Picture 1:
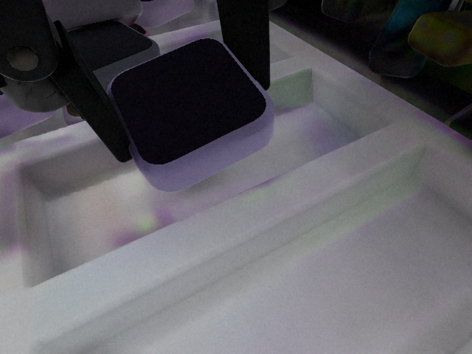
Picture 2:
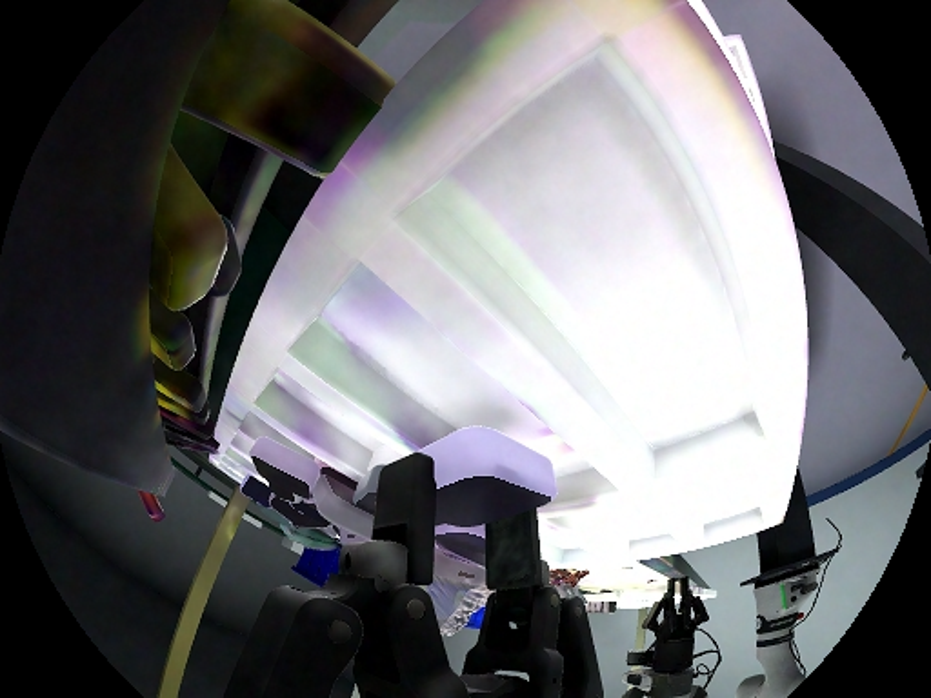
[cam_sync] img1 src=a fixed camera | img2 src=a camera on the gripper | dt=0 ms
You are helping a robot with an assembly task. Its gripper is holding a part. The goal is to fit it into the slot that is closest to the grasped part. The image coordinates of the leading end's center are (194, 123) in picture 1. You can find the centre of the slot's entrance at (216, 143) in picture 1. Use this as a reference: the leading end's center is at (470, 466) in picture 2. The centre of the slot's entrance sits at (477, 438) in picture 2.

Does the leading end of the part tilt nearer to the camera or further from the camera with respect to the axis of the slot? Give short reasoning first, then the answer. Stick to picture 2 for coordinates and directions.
If it were straight, the part would be seen about 66° from end-on
It's seen about 65° from end-on
Its back end leans 66 - 65 = 1° nearer to the camera, so its leading end points further from the camera
Answer: Further
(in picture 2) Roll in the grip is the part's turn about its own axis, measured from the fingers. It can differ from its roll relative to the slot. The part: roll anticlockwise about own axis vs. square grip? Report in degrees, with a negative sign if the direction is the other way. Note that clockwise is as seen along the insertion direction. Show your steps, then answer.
Across its leading end, its midline runs from (426, 484) to (524, 441)
Square in the fingers, that would run from (427, 485) to (523, 441)
So it's rolled about 1° clockwise
Answer: -1
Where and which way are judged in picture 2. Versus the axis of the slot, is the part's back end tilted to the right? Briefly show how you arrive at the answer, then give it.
Leading end at (470, 466)
10 mm back along its center line: (471, 492)
If it were straight, that would be at (463, 491)
The difference has a component of 7.8 px to the right
At about 2.92 px/mm, that's 7.8 / 2.92 = 2.7 mm
Its back end leans asin(2.7 / 10) = 16° that way, so its leading end points to the left
Answer: Yes
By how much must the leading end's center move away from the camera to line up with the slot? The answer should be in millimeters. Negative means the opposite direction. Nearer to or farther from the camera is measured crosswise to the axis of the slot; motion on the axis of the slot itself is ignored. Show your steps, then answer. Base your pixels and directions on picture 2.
Picture 2: leading end at (470, 466), slot at (477, 438)
Picture 1: leading end at (194, 123), slot at (216, 143)
Let g be the gap along the axis, d the offset away from picture 2's camera, and s the offset to the right in picture 2
s ≈ -0.1 mm
In picture 2 it looks 10.5 mm out along the axis: 0.87 g + 0.49 d = 10.5
In picture 1 it looks -7.1 mm across the axis (right is positive): -0.89 d - 0.45 s = -7.1
Solving: g = 7.5 mm, d = 8.0 mm
Answer: -8.0
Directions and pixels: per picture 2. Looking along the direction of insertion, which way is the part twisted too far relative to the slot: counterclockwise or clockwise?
clockwise
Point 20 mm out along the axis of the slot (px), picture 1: (211, 98)
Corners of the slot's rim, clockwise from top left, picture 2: (355, 257), (623, 493), (529, 509), (287, 347)
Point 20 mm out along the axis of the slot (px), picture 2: (464, 490)
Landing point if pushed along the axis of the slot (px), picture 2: (474, 448)
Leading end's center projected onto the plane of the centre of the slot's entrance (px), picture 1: (197, 139)
